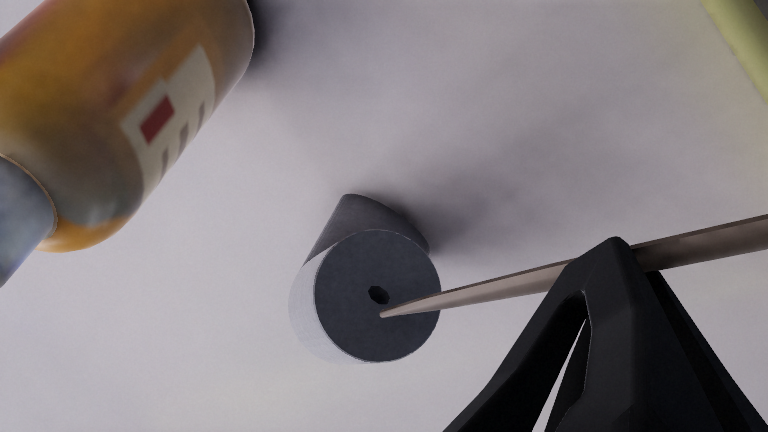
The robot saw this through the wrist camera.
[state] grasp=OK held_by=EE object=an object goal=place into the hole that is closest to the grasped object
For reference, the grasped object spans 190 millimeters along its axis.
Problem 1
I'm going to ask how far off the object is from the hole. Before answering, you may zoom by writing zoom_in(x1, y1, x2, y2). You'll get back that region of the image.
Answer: zoom_in(340, 260, 450, 370)
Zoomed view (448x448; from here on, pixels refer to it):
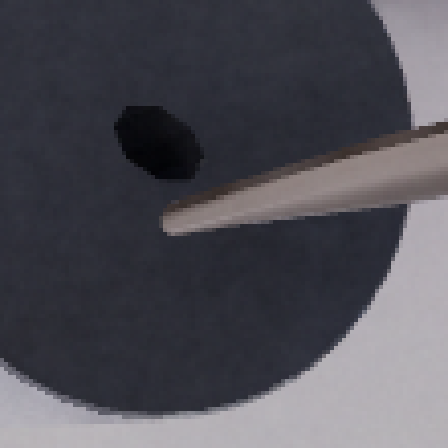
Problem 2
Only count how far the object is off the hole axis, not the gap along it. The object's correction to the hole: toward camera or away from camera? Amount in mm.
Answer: Away from camera, 4.5 mm.
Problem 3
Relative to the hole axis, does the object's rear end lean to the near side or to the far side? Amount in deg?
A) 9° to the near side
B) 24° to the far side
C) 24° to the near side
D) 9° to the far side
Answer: D
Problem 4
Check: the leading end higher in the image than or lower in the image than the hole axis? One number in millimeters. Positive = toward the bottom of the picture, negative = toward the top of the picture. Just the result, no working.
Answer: 5.9
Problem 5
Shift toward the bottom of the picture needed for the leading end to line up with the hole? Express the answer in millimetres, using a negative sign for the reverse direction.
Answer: -5.9
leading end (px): [175, 217]
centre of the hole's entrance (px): [159, 143]
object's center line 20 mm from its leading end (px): [291, 192]
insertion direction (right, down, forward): [-0.27, 0.17, 0.95]
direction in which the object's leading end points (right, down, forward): [-0.41, 0.18, 0.89]
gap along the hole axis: 14.5 mm
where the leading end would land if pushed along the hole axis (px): [127, 229]
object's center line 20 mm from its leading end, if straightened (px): [251, 198]
